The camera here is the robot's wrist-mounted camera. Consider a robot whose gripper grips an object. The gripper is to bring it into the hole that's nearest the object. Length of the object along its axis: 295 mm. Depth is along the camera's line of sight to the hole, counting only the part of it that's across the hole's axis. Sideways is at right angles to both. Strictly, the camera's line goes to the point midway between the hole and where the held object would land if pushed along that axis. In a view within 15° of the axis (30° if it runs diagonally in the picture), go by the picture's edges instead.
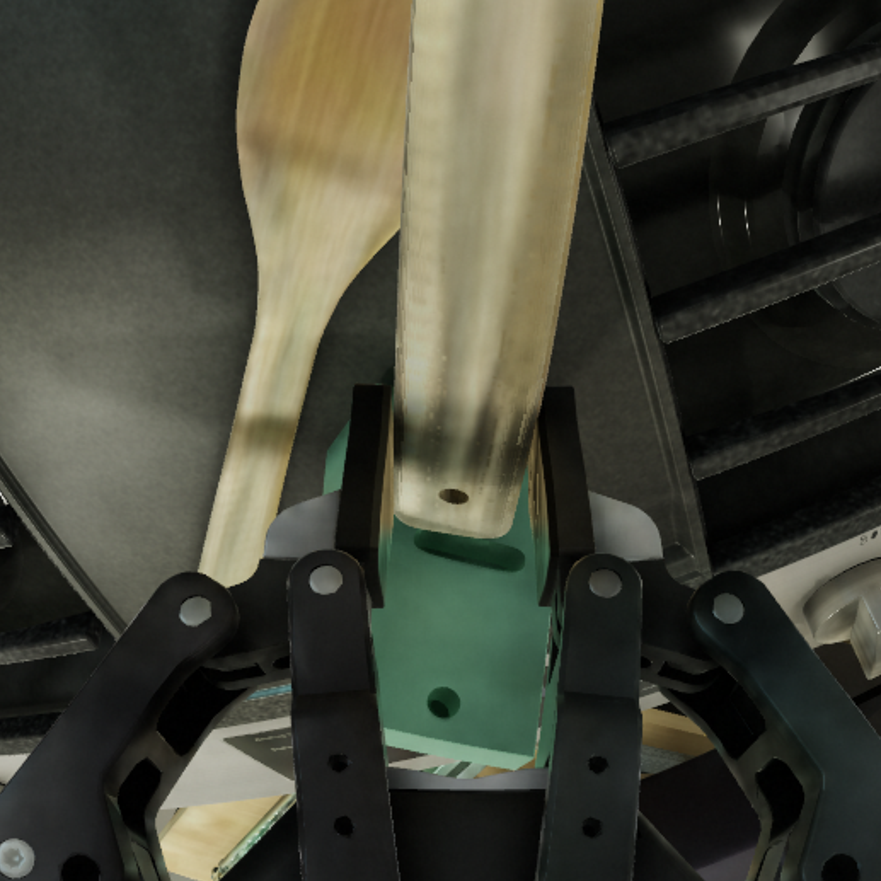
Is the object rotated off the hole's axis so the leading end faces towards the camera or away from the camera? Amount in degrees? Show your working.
Leading end at (451, 522)
50 mm back along its center line: (463, 407)
If it were straight, that would be at (513, 396)
The difference has a component of 28.6 px towards the camera
At about 4.35 px/mm, that's 28.6 / 4.35 = 6.6 mm
Its back end leans asin(6.6 / 50) = 8° that way, so its leading end points away from the camera
Final answer: 8 degrees away

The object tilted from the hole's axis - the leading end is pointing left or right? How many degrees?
8 degrees right

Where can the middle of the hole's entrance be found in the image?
(470, 550)

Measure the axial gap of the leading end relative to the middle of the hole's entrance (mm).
12.2

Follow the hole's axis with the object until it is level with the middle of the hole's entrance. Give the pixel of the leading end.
(440, 545)

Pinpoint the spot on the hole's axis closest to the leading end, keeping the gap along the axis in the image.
(482, 527)
